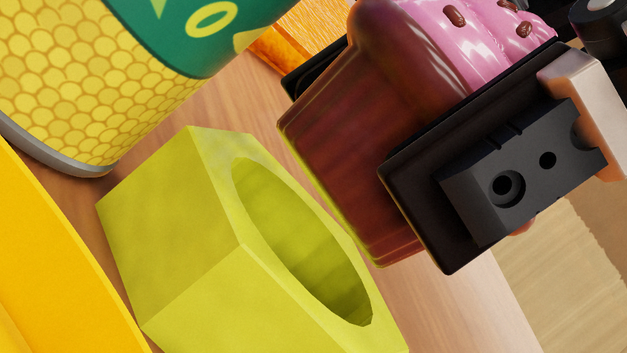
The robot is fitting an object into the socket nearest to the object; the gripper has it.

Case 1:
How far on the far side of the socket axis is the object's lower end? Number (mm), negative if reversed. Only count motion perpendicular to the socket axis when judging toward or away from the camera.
-8.6

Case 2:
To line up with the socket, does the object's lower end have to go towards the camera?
No

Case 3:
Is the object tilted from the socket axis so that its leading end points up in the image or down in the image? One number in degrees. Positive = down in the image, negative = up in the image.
-4

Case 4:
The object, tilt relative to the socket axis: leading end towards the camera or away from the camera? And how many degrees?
17 degrees towards

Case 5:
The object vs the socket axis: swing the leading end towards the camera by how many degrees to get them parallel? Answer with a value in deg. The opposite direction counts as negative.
-17

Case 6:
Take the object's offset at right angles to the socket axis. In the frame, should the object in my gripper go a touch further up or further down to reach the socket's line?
down

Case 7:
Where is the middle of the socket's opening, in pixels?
(302, 240)

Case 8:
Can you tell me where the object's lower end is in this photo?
(326, 197)

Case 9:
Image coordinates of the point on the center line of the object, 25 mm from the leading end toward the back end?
(437, 117)

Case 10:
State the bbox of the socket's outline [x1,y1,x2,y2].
[231, 157, 372, 326]

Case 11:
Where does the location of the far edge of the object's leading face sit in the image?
(322, 198)

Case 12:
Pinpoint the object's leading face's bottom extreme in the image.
(379, 272)

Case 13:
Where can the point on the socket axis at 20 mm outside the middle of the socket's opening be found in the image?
(383, 174)

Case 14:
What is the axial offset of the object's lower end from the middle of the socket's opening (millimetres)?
10.9

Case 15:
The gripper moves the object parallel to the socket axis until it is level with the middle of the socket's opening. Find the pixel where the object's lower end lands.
(281, 233)
